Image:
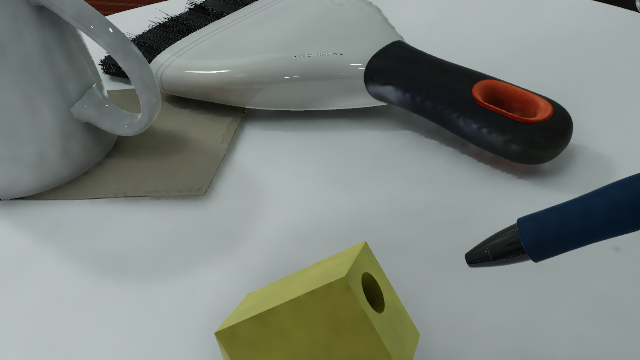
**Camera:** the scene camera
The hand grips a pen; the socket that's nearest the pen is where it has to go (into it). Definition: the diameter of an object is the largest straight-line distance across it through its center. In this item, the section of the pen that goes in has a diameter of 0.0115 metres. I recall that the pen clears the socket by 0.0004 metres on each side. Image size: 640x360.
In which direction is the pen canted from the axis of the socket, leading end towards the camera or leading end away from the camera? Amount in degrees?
3° away
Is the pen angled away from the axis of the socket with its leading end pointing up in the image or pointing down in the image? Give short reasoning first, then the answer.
Leading end at (467, 260)
30 mm back along its center line: (586, 220)
If it were straight, that would be at (584, 213)
The difference has a component of 7.2 px down in the image
At about 4.4 px/mm, that's 7.2 / 4.4 = 1.6 mm
Its rear end leans asin(1.6 / 30) = 3° that way, so its leading end points up in the image
Answer: Up
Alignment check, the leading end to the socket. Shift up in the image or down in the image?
Up
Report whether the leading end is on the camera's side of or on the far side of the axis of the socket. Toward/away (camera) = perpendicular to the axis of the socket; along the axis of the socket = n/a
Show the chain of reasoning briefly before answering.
Leading end at (467, 260), socket at (373, 292)
Gap along the axis ≈ 29.8 mm
Pushed straight in, it lands at (368, 301)
Its miss has a component of 8.3 px towards the camera
Scale that way ≈ 1.46 px/mm
Offset = 8.3 / 1.46 = 5.7 mm
Answer: Camera's side
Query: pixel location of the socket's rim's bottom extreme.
(381, 313)
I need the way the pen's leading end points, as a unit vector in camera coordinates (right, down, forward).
[-0.81, 0.37, 0.45]
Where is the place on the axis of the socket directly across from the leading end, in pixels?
(470, 252)
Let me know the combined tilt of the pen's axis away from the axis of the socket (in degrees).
4
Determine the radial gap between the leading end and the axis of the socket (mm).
6.0
